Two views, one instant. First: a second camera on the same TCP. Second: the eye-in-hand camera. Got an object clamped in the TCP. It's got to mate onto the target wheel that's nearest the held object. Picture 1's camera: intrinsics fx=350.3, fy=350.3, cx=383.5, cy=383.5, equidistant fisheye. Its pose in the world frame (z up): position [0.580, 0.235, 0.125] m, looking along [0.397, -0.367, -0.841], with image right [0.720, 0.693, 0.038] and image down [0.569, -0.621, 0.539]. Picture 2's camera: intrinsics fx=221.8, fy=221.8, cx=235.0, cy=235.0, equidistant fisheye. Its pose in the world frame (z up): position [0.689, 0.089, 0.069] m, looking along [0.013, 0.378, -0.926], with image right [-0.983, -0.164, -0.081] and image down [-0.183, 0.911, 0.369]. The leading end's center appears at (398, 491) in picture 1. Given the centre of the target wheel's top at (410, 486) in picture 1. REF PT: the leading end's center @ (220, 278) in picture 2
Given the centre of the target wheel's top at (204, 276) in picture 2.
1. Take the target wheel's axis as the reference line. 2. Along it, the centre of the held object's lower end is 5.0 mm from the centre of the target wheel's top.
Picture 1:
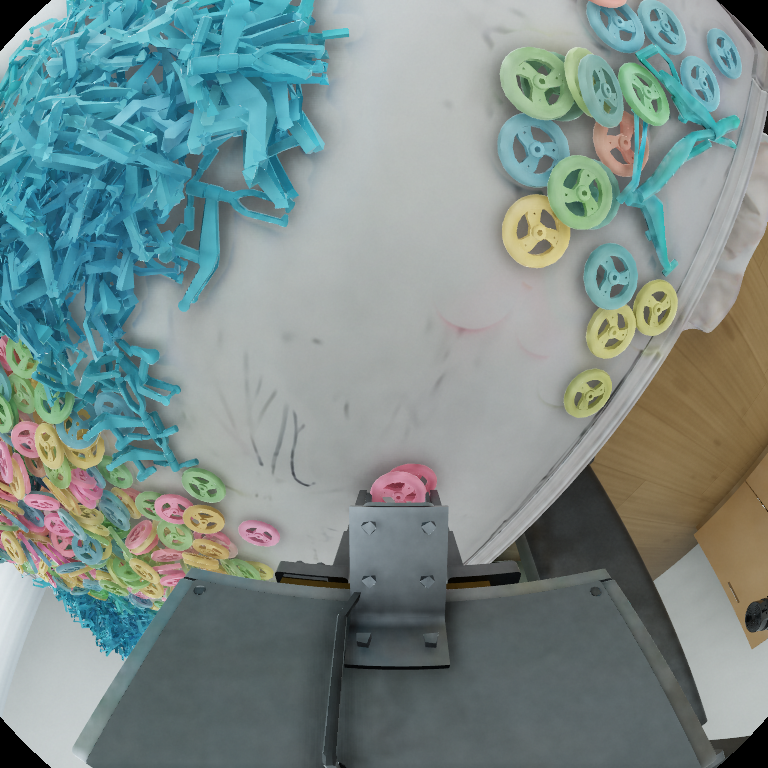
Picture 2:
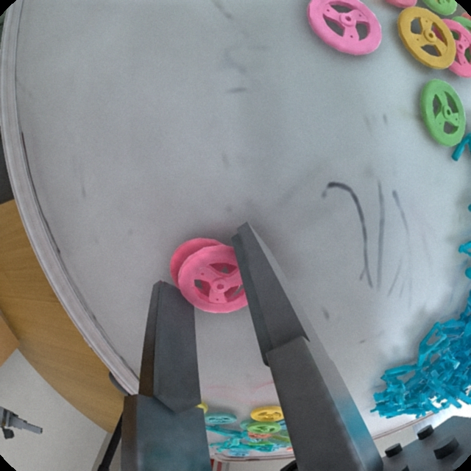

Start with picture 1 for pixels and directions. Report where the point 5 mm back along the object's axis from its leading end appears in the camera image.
(398, 497)

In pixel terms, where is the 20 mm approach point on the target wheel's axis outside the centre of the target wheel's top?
(414, 514)

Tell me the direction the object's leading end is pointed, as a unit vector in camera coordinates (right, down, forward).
[0.04, -0.38, 0.93]

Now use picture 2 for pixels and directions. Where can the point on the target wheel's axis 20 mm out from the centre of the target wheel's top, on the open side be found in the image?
(192, 307)

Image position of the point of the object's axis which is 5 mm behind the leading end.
(220, 286)

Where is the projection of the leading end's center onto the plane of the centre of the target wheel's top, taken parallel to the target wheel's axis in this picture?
(221, 271)

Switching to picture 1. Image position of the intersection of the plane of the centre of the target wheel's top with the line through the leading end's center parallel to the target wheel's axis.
(397, 485)

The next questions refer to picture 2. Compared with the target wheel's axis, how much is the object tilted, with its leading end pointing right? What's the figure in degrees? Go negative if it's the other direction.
-11

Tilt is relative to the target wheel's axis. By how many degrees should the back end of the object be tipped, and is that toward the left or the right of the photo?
11°, toward the left.

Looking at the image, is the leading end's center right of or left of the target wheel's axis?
right

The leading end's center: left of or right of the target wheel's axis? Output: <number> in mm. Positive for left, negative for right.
-6

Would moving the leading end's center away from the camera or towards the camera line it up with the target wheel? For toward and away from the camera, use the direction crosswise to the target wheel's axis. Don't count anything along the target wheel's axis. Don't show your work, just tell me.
away

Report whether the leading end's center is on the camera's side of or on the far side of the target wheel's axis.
camera's side
